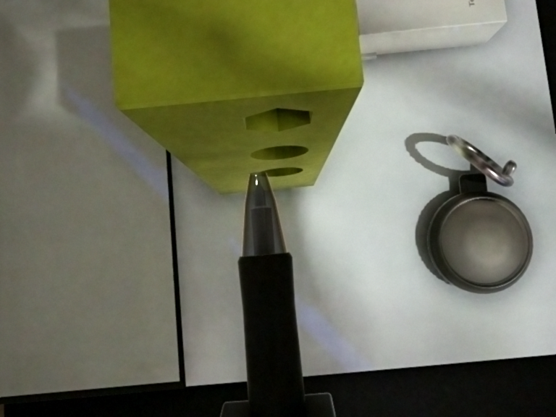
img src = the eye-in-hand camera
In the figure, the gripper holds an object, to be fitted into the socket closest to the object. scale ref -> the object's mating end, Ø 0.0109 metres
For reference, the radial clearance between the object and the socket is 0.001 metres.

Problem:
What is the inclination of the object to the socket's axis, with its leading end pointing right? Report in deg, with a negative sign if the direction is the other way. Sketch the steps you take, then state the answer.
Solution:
Leading end at (258, 173)
30 mm back along its center line: (270, 318)
If it were straight, that would be at (271, 318)
The difference has a component of 1.0 px left
At about 4.93 px/mm, that's 1.0 / 4.93 = 0.2 mm
Its tail end leans asin(0.2 / 30) = 0° that way
Answer: 0

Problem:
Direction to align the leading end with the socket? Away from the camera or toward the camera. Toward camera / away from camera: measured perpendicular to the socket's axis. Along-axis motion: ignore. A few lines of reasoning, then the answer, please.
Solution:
Leading end at (258, 173), socket at (279, 153)
Gap along the axis ≈ 4.8 mm
Pushed straight in, it lands at (256, 151)
Its miss has a component of 4.1 px toward the camera
Scale that way ≈ 1.07 px/mm
Offset = 4.1 / 1.07 = 3.8 mm
Answer: Away

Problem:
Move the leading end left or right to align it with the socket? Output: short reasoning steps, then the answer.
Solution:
Leading end at (258, 173), socket at (279, 153)
Gap along the axis ≈ 4.8 mm
Pushed straight in, it lands at (256, 151)
Its miss has a component of 23.1 px left
Scale that way ≈ 4.64 px/mm
Offset = 23.1 / 4.64 = 5.0 mm
Answer: Right
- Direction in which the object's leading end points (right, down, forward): [-0.09, -0.99, 0.09]
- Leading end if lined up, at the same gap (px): (281, 174)
